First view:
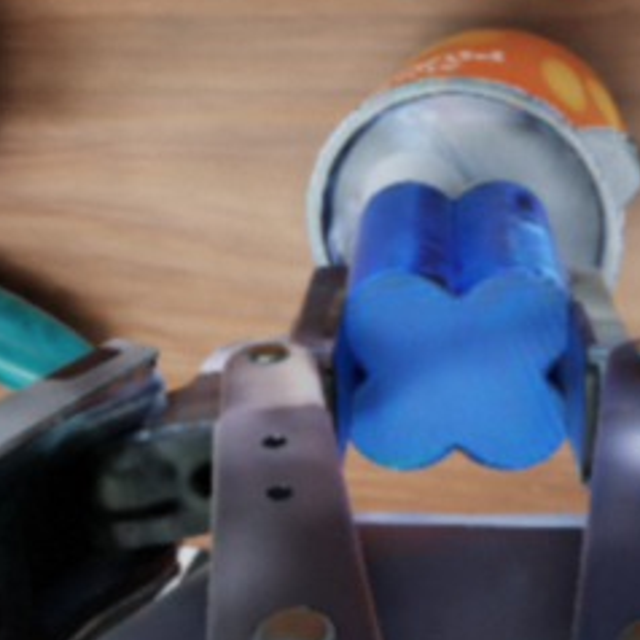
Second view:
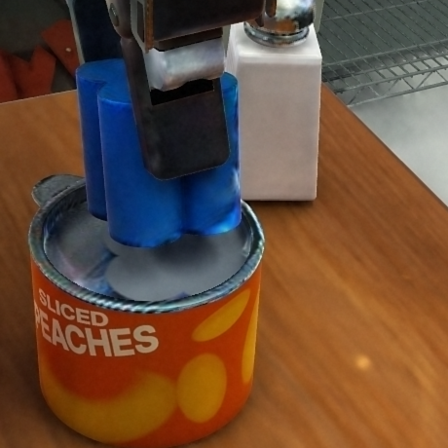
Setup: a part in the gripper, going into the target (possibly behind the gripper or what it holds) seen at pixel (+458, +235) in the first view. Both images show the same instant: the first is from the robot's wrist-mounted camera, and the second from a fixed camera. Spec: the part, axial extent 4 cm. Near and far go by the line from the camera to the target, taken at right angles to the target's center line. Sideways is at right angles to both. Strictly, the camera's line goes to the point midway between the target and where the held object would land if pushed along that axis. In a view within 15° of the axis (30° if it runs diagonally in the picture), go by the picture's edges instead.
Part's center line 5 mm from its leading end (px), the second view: (163, 197)
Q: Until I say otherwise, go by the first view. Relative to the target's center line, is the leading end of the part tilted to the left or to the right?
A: Left
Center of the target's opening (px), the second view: (148, 233)
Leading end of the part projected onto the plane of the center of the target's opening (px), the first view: (458, 256)
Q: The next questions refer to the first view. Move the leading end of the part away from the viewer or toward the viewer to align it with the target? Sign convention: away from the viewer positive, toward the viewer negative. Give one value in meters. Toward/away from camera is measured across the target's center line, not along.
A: -0.0043
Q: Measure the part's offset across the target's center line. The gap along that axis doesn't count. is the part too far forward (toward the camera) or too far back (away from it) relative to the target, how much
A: too far back, 4.3 mm
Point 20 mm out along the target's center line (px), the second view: (148, 173)
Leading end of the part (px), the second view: (164, 214)
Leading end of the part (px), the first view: (452, 267)
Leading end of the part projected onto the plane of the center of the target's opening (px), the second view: (164, 230)
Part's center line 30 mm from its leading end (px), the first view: (455, 344)
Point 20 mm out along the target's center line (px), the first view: (438, 276)
